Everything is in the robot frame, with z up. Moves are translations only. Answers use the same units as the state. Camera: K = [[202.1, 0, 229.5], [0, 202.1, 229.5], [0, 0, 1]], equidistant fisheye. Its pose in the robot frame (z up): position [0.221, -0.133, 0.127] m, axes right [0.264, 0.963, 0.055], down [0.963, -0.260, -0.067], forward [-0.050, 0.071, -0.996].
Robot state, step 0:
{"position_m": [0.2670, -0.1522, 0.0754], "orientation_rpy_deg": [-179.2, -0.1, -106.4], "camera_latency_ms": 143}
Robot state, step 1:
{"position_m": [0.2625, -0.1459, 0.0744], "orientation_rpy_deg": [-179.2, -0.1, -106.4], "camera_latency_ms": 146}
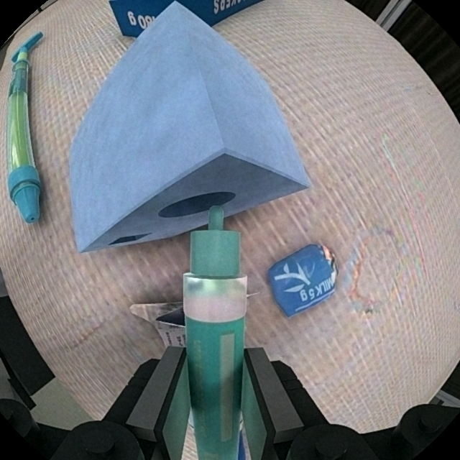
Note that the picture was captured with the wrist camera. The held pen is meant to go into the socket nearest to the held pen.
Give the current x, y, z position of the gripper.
[0.2625, -0.1459, 0.0744]
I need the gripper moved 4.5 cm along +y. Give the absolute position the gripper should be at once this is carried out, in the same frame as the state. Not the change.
[0.2625, -0.1009, 0.0744]
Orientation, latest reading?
[-179.2, -0.1, -106.4]
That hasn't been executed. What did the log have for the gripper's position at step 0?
[0.2670, -0.1522, 0.0754]
